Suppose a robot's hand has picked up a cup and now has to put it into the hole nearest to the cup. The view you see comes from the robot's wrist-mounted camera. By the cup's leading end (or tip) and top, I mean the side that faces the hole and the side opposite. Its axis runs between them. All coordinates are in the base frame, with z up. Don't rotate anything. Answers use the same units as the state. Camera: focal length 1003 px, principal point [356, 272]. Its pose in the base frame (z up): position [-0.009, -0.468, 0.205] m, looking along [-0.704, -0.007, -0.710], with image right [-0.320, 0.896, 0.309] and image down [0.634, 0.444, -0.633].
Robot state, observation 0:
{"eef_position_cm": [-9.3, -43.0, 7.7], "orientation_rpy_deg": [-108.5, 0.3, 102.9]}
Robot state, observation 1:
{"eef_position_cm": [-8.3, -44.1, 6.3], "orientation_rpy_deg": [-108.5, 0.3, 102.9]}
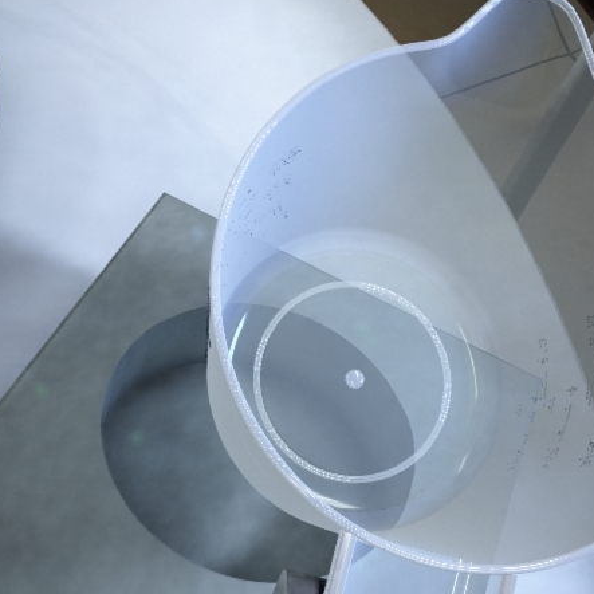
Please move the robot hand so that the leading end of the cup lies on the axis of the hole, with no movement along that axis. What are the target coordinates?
[-7.1, -45.4, 6.3]
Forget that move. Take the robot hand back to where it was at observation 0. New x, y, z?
[-9.3, -43.0, 7.7]
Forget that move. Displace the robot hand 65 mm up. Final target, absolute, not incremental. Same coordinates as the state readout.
[-8.3, -44.1, 12.8]
